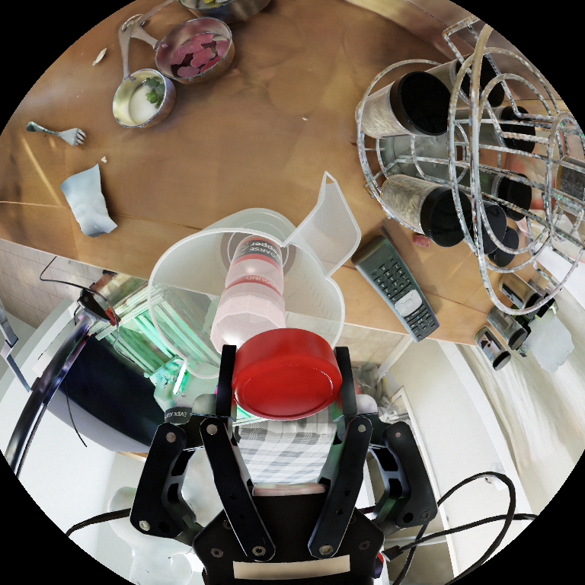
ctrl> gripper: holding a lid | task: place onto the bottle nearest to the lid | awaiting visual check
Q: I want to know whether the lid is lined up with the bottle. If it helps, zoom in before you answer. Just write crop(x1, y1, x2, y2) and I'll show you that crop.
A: crop(150, 210, 370, 430)
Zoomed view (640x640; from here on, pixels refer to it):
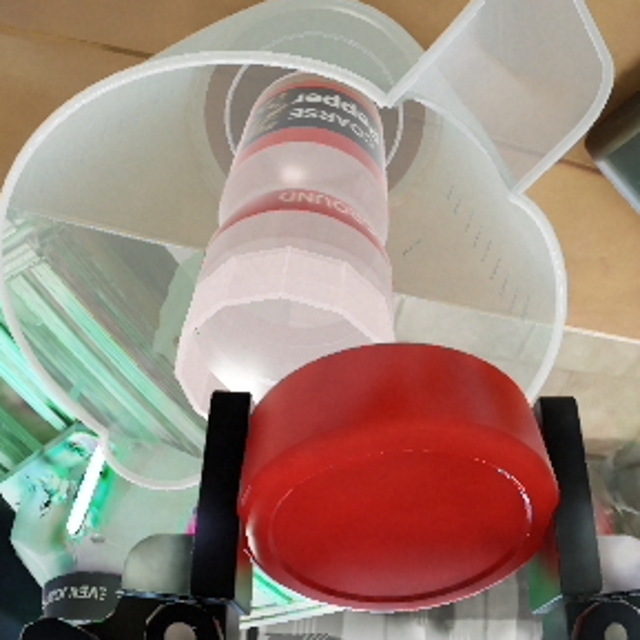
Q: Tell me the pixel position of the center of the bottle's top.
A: (284, 381)
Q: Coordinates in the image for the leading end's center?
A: (390, 454)
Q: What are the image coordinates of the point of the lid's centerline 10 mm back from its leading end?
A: (394, 495)
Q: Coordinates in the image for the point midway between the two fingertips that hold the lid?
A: (391, 404)
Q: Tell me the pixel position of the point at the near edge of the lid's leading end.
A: (404, 337)
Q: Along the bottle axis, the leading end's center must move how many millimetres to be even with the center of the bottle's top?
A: 23 mm
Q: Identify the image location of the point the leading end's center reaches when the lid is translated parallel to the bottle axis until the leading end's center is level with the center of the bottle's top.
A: (387, 369)
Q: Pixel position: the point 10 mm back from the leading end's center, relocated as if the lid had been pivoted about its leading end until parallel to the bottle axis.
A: (392, 498)
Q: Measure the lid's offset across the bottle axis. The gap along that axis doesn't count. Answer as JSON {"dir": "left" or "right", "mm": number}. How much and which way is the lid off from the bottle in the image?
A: {"dir": "right", "mm": 22}
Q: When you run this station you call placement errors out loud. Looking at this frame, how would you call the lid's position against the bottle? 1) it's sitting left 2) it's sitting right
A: 2
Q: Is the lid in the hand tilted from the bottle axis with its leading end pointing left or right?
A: left
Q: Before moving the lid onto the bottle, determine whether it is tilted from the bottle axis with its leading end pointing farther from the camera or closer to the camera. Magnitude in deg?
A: 5 degrees farther
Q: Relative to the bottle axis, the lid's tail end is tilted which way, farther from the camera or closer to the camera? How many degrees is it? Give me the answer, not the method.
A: 5 degrees closer
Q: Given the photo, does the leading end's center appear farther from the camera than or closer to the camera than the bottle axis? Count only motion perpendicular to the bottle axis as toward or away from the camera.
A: closer
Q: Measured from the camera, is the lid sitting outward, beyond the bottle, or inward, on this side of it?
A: Inward
